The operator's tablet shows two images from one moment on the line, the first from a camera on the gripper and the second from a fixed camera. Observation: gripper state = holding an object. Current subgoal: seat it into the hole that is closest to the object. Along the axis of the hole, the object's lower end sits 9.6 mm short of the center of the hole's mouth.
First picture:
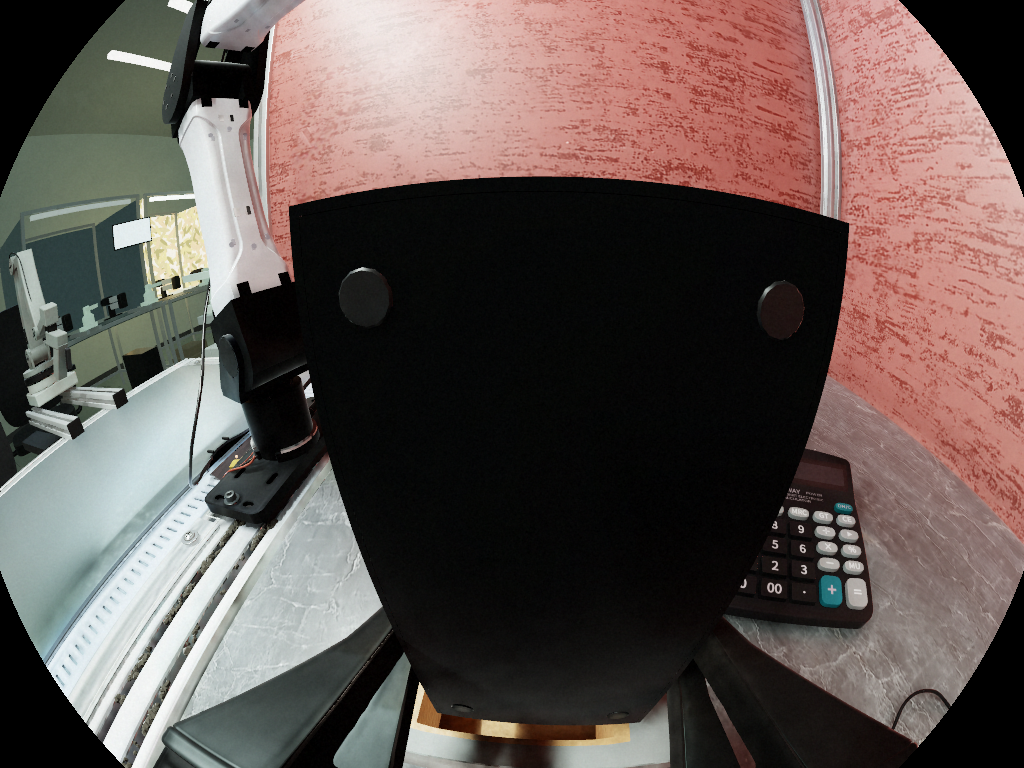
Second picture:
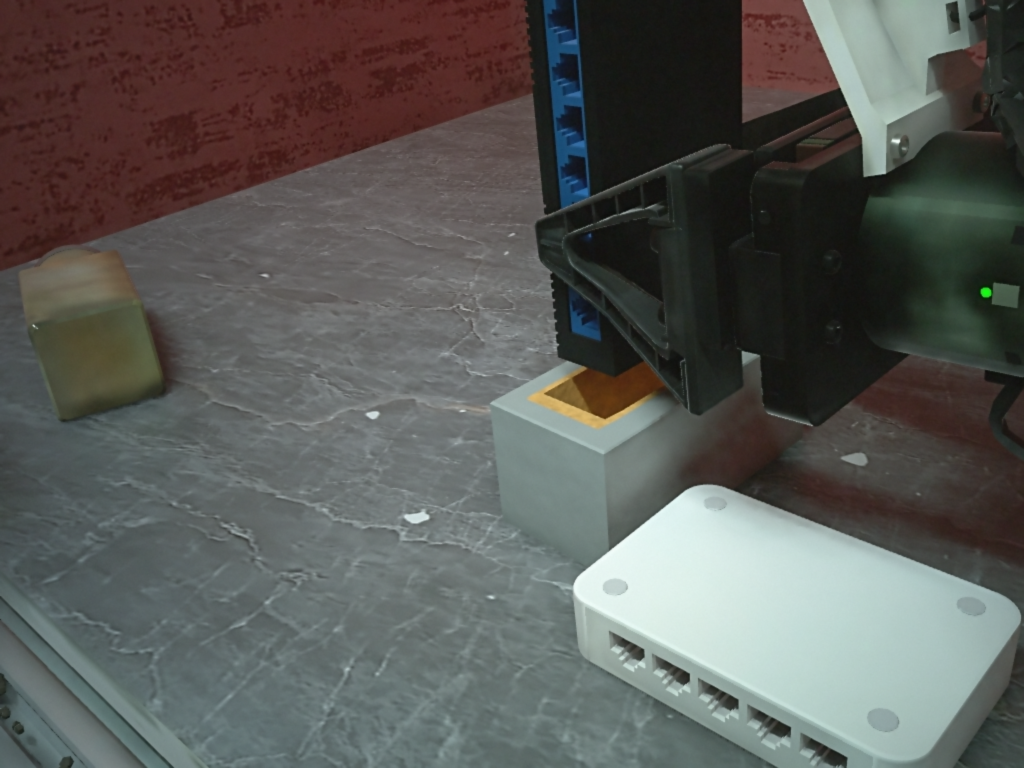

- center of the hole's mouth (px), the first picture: (517, 704)
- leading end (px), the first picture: (540, 692)
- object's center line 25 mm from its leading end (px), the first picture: (544, 664)
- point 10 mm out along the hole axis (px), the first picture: (517, 696)
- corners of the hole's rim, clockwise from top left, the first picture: (432, 661), (610, 673), (613, 738), (415, 723)
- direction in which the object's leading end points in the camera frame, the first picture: [0.01, 0.92, 0.38]
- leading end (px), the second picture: (652, 330)
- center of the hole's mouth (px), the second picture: (643, 366)
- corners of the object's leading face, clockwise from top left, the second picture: (556, 356), (684, 289), (743, 305), (614, 377)
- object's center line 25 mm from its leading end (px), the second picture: (649, 261)
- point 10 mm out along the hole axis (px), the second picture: (642, 339)
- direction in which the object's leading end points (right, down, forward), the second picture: [0.11, 0.88, 0.45]
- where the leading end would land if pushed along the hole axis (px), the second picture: (653, 355)
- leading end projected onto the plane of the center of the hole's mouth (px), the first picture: (539, 700)

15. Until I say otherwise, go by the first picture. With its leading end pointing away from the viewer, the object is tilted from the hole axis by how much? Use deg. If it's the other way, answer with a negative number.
-1

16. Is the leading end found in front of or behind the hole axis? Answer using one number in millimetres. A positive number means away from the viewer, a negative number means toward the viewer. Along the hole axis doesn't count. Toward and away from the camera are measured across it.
2.2

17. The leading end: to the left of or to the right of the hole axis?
right

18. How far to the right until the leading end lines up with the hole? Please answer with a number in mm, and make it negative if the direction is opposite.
-8.0
